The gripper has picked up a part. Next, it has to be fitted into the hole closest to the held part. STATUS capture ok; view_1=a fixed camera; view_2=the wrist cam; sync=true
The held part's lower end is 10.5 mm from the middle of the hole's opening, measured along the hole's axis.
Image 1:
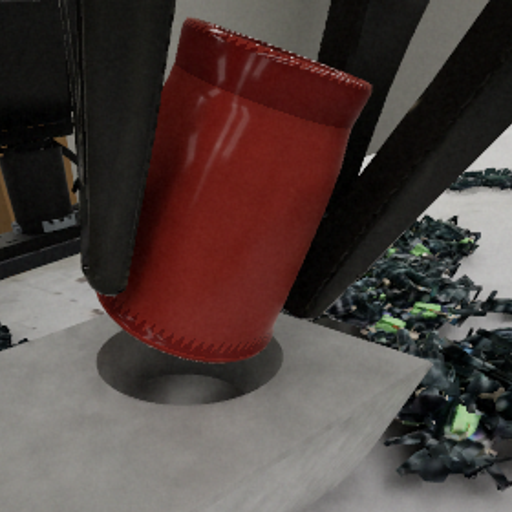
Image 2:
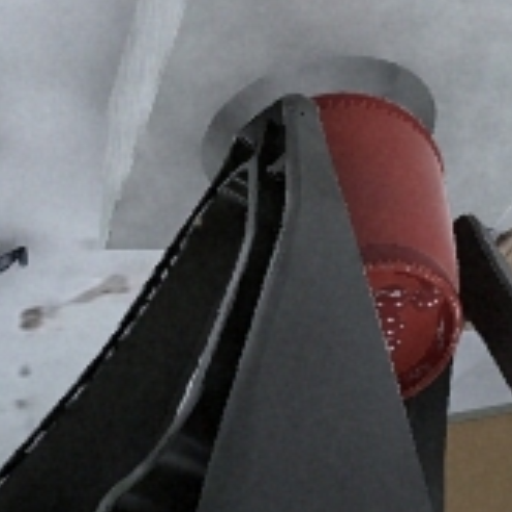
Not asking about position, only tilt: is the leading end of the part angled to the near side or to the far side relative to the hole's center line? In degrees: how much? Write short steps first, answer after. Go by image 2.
If it were straight, the part would be seen about 57° from end-on
It's seen about 37° from end-on
Its back end leans 57 - 37 = 20° to the near side, so its leading end points to the far side
Final answer: far side, 20°
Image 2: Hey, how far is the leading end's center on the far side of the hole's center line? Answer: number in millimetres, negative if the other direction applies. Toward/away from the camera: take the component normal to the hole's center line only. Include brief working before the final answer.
Image 2: leading end at [332, 193], hole at [322, 141]
Image 1: leading end at [184, 302], hole at [184, 350]
Let g be the gap along the axis, d the offset away from image 2's camera, and s the offset to the right in image 2
s ≈ -0.5 mm
In image 2 it looks 8.8 mm out along the axis: 0.8 g + 0.61 d = 8.8
In image 1 it looks -0.5 mm across the axis (right is positive): -0.94 d - 0.33 s = -0.5
Solving: g = 10.5 mm, d = 0.7 mm
Final answer: 0.7
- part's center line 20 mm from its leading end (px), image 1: [231, 177]
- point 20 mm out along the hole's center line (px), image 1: [189, 249]
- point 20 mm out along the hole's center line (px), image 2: [346, 241]
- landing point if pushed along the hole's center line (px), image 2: [320, 144]
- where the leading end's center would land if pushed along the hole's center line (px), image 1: [182, 349]
